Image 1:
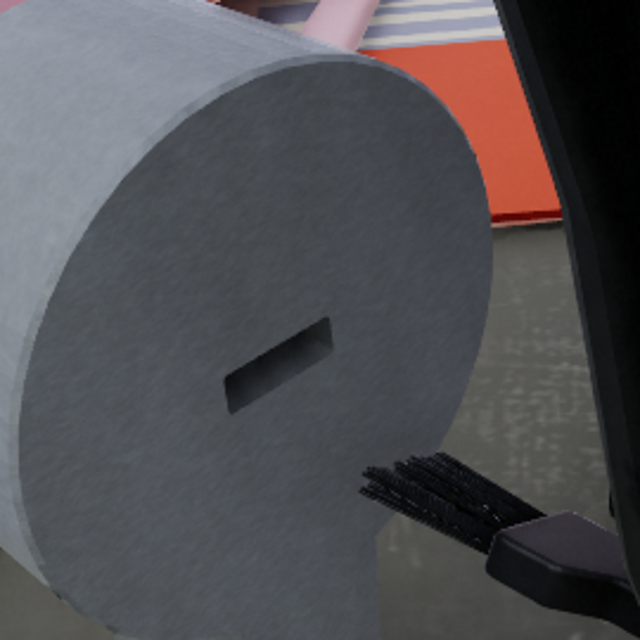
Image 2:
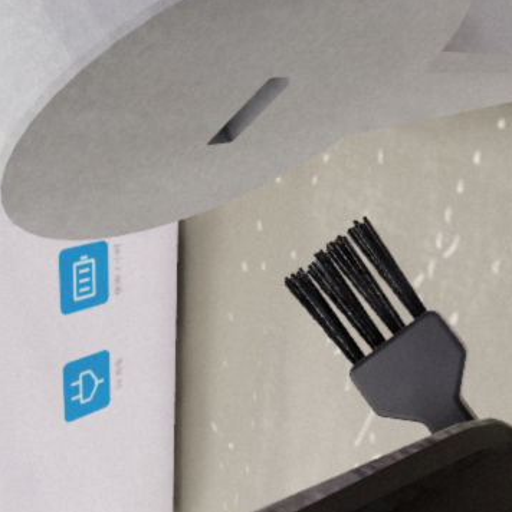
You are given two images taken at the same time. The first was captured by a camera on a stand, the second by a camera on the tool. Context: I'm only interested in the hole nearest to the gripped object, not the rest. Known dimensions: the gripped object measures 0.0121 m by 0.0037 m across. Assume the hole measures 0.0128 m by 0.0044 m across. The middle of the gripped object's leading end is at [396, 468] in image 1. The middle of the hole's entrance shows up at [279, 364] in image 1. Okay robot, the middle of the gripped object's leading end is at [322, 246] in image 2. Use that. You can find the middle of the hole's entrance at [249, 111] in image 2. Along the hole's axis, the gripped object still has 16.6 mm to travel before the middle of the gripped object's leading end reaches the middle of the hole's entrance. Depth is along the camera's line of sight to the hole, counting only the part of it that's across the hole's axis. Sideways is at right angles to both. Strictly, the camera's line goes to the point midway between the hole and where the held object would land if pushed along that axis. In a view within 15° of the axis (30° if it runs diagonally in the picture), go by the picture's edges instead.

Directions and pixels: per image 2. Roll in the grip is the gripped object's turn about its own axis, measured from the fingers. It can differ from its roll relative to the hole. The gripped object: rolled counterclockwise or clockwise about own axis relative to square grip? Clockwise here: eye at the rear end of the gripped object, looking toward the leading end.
Clockwise

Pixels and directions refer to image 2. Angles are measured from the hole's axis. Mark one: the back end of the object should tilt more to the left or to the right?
left

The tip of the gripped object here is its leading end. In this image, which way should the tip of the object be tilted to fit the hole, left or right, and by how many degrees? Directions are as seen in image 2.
Right, 8 degrees

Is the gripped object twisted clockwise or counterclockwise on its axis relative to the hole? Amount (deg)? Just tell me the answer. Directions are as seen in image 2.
28 degrees clockwise

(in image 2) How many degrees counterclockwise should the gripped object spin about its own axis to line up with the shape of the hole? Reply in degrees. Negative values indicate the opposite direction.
+28
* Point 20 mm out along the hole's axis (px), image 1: [439, 456]
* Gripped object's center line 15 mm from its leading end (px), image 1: [547, 551]
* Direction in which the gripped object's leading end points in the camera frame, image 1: [-0.70, -0.37, 0.61]
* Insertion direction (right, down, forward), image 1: [-0.61, -0.35, 0.71]
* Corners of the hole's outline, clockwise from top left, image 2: [269, 77], [297, 76], [232, 142], [205, 145]
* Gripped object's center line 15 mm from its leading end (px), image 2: [402, 354]
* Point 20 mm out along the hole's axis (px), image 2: [334, 269]
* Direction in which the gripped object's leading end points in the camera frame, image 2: [-0.58, -0.80, 0.12]
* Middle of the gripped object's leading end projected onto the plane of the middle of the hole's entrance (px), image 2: [253, 119]
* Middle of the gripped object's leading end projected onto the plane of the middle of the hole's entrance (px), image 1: [268, 391]
